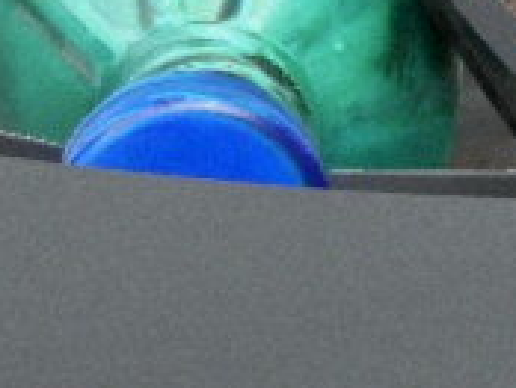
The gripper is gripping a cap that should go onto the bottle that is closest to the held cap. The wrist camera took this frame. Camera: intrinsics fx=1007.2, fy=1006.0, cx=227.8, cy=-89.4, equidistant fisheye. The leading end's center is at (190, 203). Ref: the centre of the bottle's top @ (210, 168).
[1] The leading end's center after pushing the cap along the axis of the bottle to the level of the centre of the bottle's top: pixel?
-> (190, 196)
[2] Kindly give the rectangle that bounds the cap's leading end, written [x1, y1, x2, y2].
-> [56, 70, 324, 329]
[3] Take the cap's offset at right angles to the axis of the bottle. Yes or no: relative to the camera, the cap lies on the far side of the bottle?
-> Yes
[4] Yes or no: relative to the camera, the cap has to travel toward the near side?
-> Yes
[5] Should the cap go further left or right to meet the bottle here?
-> right
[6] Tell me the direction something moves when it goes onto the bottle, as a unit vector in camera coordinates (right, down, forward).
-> [-0.05, 0.00, 1.00]
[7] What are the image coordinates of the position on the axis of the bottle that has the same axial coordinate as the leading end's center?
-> (211, 174)
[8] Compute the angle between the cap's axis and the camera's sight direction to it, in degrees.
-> 12°
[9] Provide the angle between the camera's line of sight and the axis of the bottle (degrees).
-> 15°
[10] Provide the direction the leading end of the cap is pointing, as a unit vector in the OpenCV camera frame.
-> [-0.05, 0.09, 0.99]
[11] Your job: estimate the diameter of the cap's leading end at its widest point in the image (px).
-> 268 px
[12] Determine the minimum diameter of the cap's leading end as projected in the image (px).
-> 257 px
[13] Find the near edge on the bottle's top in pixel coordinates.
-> (202, 66)
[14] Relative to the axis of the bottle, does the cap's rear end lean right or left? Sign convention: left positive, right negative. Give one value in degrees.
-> -1
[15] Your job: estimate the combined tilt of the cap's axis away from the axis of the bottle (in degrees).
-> 5°
